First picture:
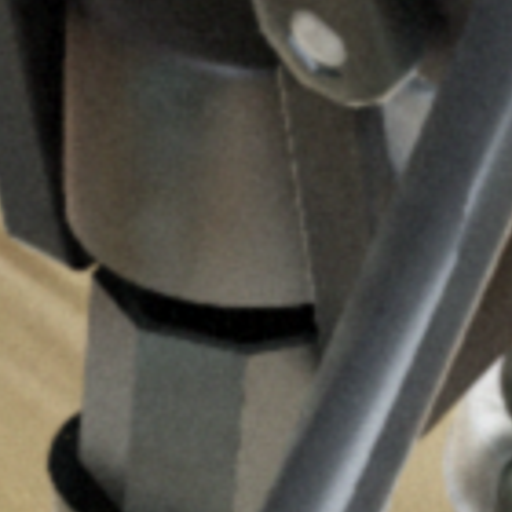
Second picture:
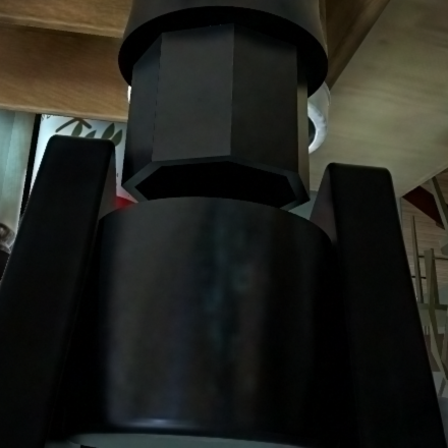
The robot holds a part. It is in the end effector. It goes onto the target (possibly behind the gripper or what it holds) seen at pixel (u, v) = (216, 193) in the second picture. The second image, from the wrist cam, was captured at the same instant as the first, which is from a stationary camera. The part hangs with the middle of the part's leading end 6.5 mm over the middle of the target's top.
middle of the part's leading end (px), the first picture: [245, 207]
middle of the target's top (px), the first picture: [239, 280]
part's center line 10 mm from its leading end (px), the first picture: [251, 91]
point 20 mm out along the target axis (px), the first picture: [260, 39]
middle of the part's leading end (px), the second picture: [211, 246]
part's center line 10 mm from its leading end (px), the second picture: [205, 339]
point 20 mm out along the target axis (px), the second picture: [209, 377]
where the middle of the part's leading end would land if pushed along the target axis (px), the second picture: [214, 191]
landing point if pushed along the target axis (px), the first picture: [238, 284]
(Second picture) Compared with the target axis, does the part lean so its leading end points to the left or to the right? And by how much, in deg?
1° right
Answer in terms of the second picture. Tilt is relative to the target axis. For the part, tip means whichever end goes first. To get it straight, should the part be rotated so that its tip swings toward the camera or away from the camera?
Toward the camera
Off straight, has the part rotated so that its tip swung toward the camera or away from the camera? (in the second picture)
Away from the camera
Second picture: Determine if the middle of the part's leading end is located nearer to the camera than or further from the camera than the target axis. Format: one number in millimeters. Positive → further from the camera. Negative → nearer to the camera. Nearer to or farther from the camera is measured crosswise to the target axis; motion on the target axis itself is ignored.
-0.6
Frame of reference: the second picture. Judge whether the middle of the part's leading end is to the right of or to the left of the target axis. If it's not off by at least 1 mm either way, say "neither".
neither
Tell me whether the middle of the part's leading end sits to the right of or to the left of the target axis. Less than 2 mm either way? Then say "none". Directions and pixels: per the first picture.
none
